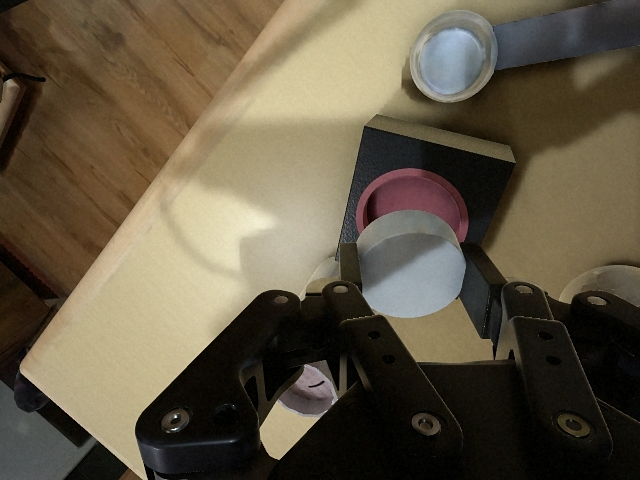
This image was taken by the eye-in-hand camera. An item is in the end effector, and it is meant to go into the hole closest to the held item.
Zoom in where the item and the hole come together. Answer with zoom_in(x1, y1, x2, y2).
zoom_in(330, 100, 560, 330)
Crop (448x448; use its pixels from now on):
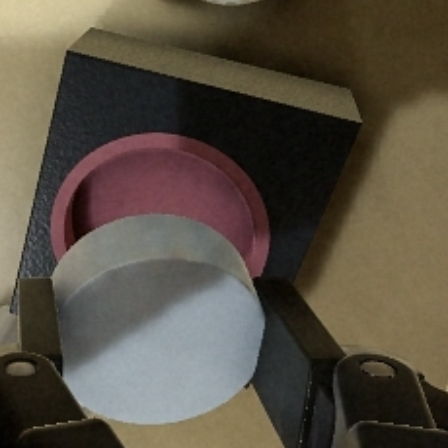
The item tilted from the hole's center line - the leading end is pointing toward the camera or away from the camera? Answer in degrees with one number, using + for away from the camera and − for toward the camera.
-4
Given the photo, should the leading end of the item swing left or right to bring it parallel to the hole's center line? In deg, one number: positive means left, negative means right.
-16
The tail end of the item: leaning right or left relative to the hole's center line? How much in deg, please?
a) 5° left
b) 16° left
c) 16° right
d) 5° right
c
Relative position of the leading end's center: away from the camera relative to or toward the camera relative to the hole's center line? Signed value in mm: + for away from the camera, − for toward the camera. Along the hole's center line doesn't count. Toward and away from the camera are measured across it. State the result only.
-4
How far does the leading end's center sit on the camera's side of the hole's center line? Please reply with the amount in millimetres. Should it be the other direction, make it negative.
4
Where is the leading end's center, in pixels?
[146, 300]
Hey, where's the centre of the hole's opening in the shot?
[155, 237]
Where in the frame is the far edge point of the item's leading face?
[122, 374]
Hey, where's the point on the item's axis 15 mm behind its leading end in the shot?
[155, 342]
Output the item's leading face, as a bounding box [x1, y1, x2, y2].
[47, 213, 249, 375]
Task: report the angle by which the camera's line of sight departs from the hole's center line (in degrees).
25°
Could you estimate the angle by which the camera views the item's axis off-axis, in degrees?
37°
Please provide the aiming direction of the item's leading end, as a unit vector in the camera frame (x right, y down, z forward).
[0.05, -0.56, 0.83]
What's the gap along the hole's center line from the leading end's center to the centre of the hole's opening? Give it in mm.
41 mm
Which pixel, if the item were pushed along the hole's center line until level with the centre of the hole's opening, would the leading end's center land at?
[166, 227]
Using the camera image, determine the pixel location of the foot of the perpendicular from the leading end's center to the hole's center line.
[133, 311]
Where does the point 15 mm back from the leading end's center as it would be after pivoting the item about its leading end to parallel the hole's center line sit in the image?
[136, 334]
